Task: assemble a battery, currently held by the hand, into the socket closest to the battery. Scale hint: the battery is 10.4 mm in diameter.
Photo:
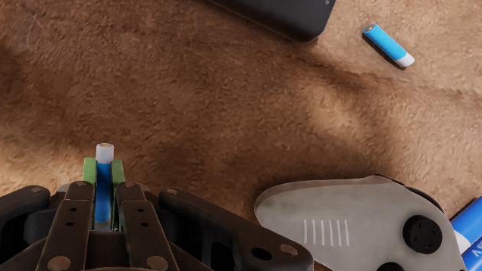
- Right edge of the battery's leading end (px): [109, 220]
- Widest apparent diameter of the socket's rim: 19 px
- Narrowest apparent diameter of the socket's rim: 11 px
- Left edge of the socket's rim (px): [91, 223]
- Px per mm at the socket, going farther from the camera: 1.0
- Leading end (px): [100, 219]
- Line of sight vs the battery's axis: 62°
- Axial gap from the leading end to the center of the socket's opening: 1.0 mm
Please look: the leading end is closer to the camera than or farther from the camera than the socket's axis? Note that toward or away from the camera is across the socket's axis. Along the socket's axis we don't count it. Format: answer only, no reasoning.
Farther
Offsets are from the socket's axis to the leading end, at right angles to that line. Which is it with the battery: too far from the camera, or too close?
Too far from the camera, 3.1 mm.
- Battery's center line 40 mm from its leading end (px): [104, 152]
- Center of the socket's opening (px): [100, 224]
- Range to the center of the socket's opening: 19.2 cm
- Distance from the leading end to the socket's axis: 3.1 mm
